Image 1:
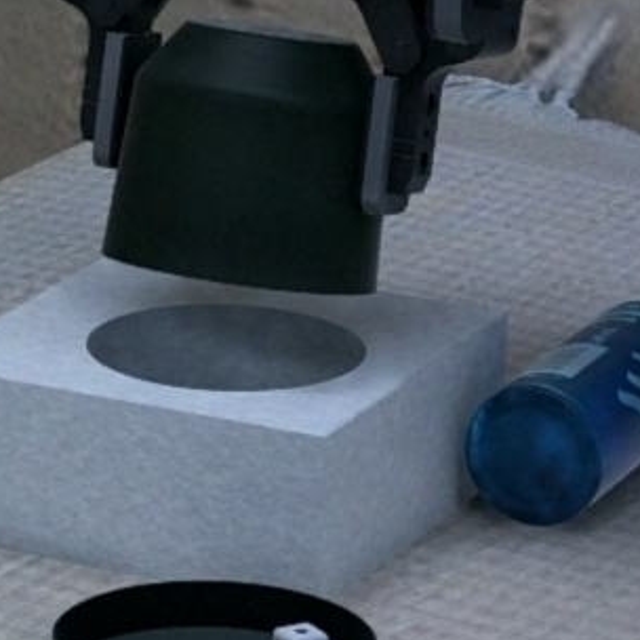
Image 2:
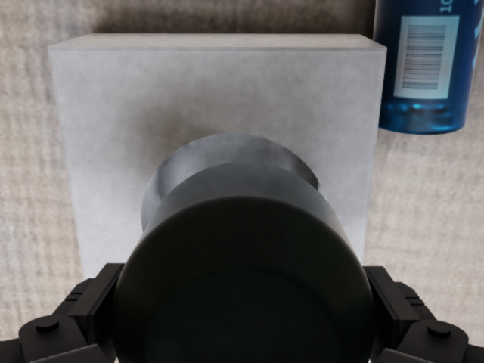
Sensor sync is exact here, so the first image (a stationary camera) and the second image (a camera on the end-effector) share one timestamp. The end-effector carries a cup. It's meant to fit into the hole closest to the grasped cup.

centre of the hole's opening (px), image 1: (226, 346)
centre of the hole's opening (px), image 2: (234, 223)
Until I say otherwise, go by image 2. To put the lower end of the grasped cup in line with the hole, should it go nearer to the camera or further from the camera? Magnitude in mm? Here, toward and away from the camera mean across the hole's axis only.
3.9 mm nearer
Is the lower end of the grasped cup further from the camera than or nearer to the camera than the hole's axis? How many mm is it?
3.9 mm further
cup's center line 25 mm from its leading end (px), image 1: (251, 181)
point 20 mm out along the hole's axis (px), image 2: (231, 248)
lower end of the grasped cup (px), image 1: (238, 271)
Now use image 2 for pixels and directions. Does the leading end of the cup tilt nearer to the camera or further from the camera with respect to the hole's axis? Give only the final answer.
further
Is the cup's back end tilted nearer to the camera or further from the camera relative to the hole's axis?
nearer
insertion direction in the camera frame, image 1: [-0.02, 0.94, 0.33]
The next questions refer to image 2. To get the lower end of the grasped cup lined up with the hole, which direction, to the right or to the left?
left
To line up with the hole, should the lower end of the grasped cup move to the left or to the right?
left
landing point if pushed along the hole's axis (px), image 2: (246, 232)
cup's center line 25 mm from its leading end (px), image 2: (243, 290)
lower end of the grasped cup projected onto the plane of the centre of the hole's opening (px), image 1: (235, 353)
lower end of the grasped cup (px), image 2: (244, 263)
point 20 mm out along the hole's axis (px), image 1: (228, 277)
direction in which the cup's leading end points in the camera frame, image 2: [0.01, -0.17, 0.99]
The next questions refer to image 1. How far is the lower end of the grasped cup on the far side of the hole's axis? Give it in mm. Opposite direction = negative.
-5.9
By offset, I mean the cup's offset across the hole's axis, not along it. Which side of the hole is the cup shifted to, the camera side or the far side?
The camera side, 5.9 mm.
